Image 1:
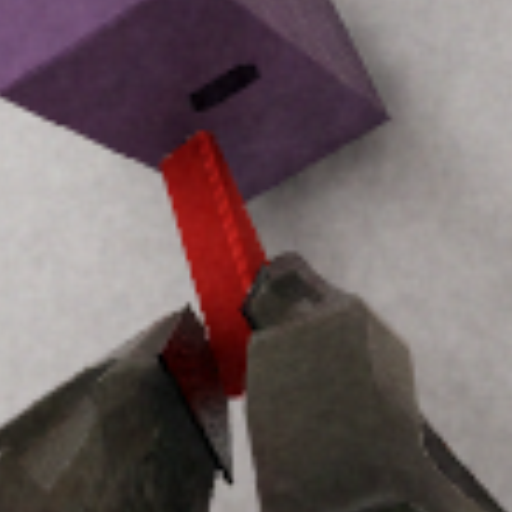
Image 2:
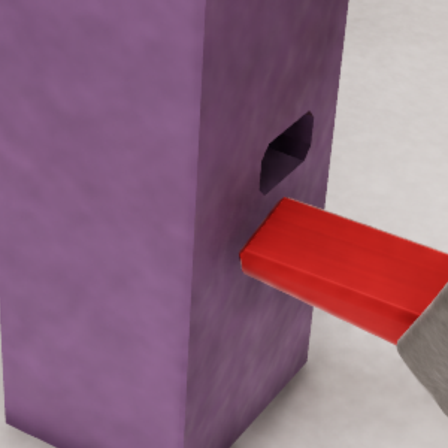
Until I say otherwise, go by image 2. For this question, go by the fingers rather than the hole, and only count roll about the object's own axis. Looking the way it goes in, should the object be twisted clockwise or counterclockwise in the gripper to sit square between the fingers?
It should be twisted clockwise in the gripper.
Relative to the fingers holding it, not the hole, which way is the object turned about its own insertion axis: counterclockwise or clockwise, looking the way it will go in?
Counterclockwise
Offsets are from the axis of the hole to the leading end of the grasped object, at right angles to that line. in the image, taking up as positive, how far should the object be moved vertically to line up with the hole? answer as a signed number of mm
+10.8 mm
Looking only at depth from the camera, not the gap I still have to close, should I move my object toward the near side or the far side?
Toward the far side.
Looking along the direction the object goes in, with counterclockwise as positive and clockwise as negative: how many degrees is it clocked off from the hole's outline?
17°
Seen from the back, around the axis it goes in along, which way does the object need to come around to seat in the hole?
Clockwise
